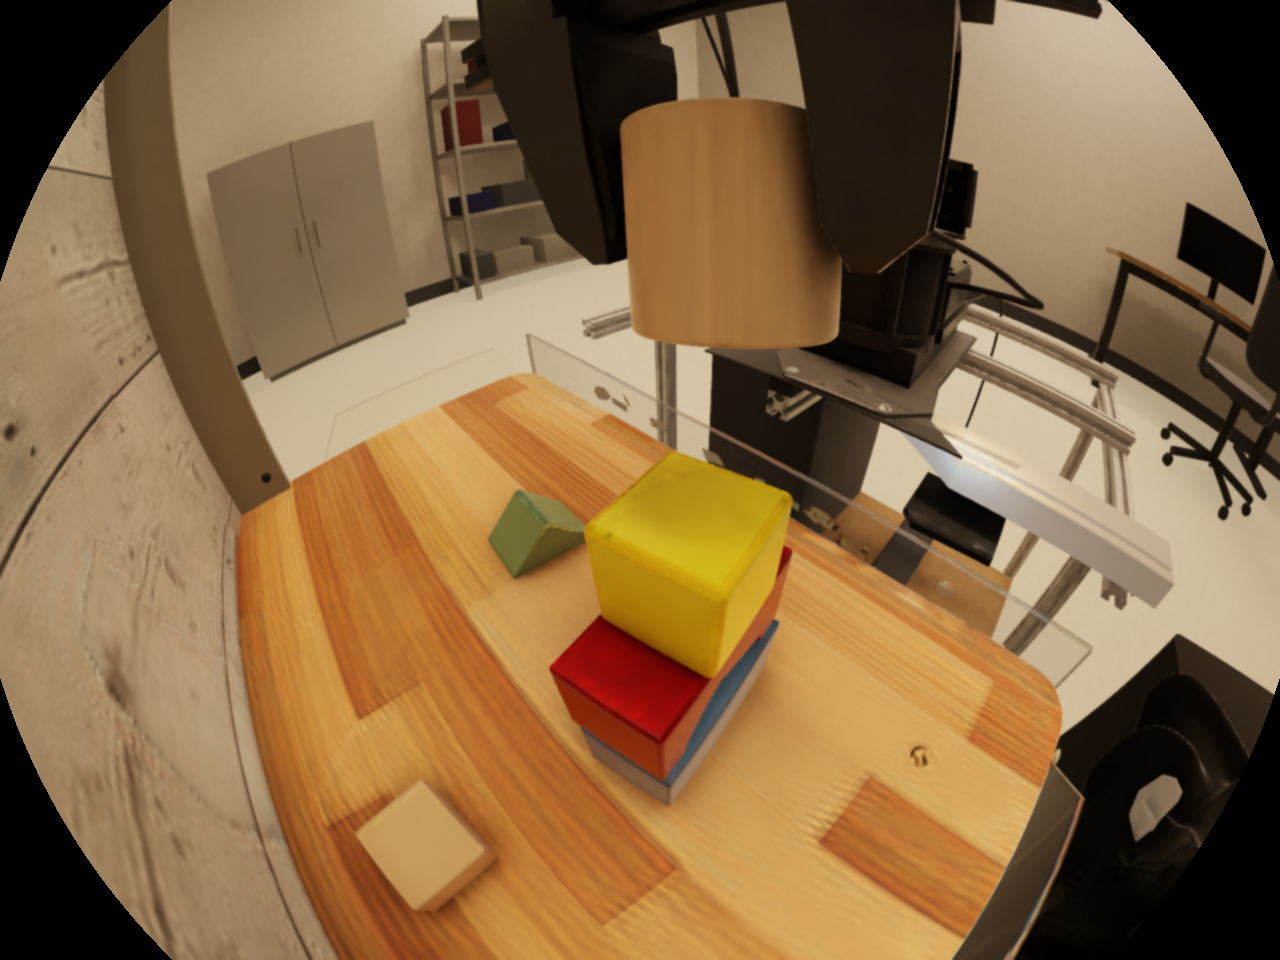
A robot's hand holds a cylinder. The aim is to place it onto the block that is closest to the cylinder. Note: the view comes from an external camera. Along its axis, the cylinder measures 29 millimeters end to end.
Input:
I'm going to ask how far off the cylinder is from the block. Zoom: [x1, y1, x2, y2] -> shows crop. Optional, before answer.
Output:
[360, 0, 1120, 760]
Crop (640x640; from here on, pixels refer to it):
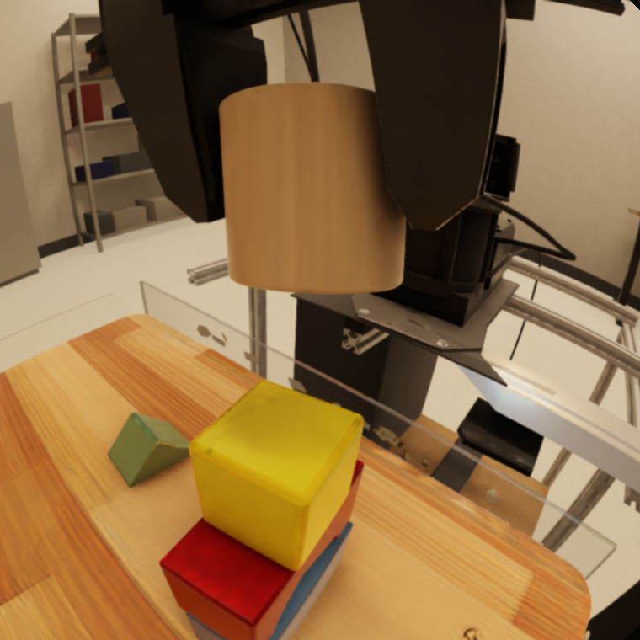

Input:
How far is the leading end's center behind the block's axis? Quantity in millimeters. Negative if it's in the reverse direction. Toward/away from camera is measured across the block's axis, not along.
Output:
1.0

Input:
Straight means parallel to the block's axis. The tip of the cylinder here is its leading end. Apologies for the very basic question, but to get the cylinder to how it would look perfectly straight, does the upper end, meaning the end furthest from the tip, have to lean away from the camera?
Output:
No

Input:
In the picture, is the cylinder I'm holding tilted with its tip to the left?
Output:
No

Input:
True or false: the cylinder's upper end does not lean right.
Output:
true
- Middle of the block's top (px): (280, 428)
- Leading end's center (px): (315, 276)
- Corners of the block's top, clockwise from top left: (185, 442), (261, 375), (366, 414), (308, 502)
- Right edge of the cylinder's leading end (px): (400, 280)
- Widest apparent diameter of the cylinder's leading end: 173 px
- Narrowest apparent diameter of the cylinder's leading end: 32 px
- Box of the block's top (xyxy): [185, 375, 366, 502]
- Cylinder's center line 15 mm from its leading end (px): (315, 187)
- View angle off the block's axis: 47.9 deg
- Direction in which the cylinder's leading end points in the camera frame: [0.05, 0.87, 0.48]
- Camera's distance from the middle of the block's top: 8.3 cm
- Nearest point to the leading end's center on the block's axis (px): (285, 276)
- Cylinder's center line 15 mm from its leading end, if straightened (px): (318, 187)
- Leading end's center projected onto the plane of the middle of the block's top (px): (304, 426)
